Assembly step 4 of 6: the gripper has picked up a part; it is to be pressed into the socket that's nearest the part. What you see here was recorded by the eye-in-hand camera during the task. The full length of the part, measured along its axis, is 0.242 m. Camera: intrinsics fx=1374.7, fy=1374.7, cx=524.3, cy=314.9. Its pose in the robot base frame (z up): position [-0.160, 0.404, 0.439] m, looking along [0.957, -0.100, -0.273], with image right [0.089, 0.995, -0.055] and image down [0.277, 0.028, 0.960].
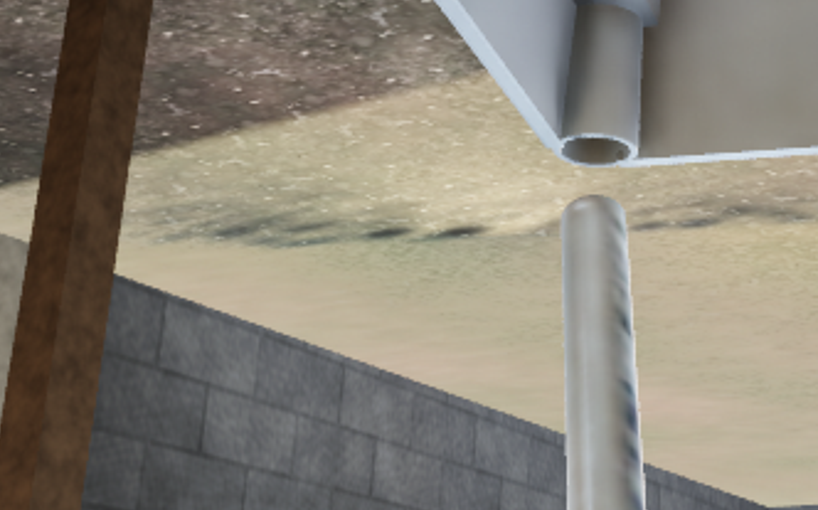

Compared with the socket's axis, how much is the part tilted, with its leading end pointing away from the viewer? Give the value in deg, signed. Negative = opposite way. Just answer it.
27

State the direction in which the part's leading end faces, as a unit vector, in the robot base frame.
[0.44, -0.09, -0.89]

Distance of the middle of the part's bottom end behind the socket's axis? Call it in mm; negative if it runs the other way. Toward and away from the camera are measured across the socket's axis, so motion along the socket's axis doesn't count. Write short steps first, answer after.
Leading end at [593, 217], socket at [595, 151]
Gap along the axis ≈ 10.2 mm
Pushed straight in, it lands at [595, 174]
Its miss has a component of 23.5 px away from the viewer
Scale that way ≈ 1.75 px/mm
Offset = 23.5 / 1.75 = 13.4 mm
Answer: 13.4

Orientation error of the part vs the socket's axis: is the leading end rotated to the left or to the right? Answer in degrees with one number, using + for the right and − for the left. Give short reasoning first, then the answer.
Leading end at [593, 217]
50 mm back along its center line: [601, 393]
If it were straight, that would be at [583, 440]
The difference has a component of 15.1 px to the right
At about 4.91 px/mm, that's 15.1 / 4.91 = 3.1 mm
Its tail end leans asin(3.1 / 50) = 4° that way, so its leading end points to the left
Answer: -4

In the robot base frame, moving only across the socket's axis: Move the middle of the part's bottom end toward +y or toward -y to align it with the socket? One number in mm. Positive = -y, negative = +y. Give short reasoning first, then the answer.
Move to the right ≈ -0.2 mm, along [0.06, 1.00, 0.00]
Move away from the viewer ≈ -13.5 mm, along [1.00, -0.06, 0.00]
y: -0.2 × 1.0 + -13.5 × -0.06 = 0.6 mm
Answer: -0.6

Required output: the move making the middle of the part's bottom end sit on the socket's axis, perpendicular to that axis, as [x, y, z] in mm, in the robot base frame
[-13.4, 0.5, 0.0]

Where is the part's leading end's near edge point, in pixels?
[593, 193]

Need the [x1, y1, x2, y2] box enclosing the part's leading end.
[561, 194, 625, 241]

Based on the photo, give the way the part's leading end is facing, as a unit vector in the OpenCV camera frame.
[0.00, -0.74, 0.68]

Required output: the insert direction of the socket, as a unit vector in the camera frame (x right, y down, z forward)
[0.05, -0.96, 0.27]

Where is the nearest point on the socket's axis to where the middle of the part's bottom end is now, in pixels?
[593, 196]
